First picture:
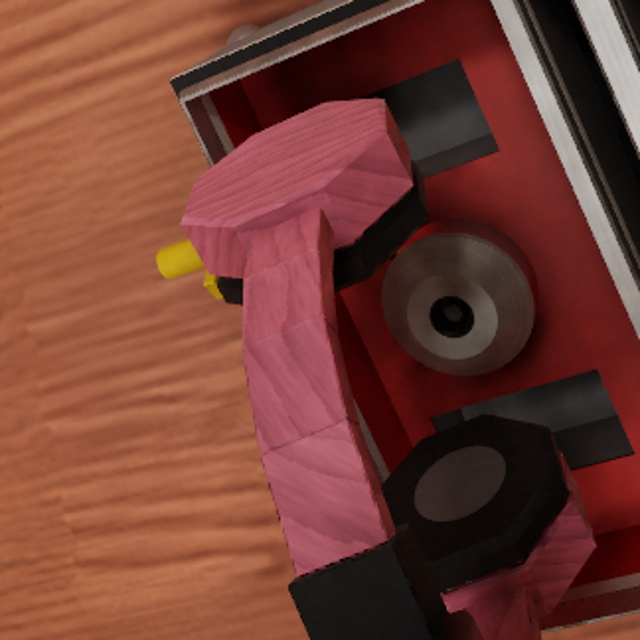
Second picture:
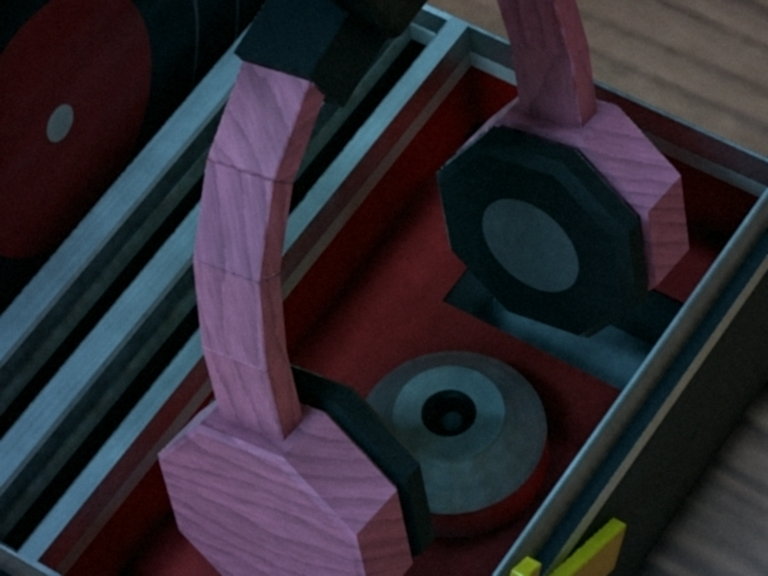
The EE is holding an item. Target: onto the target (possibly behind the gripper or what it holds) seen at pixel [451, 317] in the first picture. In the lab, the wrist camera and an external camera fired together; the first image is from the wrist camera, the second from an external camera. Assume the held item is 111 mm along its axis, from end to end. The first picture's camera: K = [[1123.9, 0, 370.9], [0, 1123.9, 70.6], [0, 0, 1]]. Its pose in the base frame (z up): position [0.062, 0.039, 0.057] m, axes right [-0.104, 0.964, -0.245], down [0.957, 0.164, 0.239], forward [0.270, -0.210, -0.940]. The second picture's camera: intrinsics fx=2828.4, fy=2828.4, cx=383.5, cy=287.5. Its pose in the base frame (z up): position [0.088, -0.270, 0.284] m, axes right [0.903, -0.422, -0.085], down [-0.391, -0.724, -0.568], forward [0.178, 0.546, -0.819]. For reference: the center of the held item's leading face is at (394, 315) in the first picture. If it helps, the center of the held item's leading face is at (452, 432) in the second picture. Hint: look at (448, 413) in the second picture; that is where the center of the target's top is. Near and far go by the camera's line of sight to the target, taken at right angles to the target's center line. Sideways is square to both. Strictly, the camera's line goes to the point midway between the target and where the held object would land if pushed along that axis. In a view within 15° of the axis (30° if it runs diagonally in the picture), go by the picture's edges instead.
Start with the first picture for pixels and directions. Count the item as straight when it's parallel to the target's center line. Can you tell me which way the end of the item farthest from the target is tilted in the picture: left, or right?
Right
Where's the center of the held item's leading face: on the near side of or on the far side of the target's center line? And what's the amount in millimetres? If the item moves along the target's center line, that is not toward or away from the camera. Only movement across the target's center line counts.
1 mm to the near side
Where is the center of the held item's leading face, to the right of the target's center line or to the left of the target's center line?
left
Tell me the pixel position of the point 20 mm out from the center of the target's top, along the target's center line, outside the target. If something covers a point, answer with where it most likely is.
(435, 357)
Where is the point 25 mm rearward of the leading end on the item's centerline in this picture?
(398, 377)
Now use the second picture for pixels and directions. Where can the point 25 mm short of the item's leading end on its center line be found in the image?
(433, 334)
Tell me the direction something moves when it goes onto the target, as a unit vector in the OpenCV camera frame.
[0.08, 0.57, 0.82]
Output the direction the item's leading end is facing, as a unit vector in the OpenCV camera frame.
[0.16, 0.75, 0.64]
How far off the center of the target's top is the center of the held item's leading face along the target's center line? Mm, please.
12 mm
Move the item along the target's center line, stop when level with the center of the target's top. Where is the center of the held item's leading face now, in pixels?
(456, 466)
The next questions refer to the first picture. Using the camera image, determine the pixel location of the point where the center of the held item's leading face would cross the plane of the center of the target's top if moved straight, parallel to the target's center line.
(406, 292)
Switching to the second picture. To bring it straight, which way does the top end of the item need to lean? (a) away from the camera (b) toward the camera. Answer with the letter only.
b
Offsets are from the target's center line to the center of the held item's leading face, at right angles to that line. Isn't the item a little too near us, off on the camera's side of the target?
Yes
